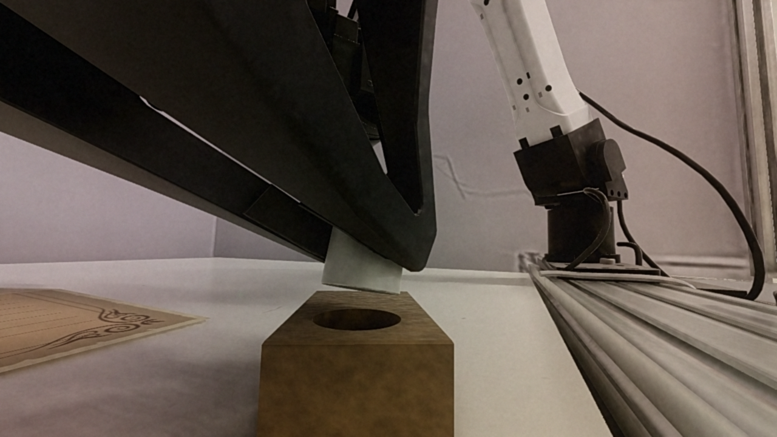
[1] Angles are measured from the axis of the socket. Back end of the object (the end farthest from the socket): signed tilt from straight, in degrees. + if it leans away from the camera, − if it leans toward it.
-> 10°

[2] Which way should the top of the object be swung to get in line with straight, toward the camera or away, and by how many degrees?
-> Toward the camera, 10°

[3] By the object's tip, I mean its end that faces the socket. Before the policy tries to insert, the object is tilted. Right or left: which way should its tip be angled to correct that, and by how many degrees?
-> Right, 8 degrees

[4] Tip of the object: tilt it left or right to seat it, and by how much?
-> Right by 8°
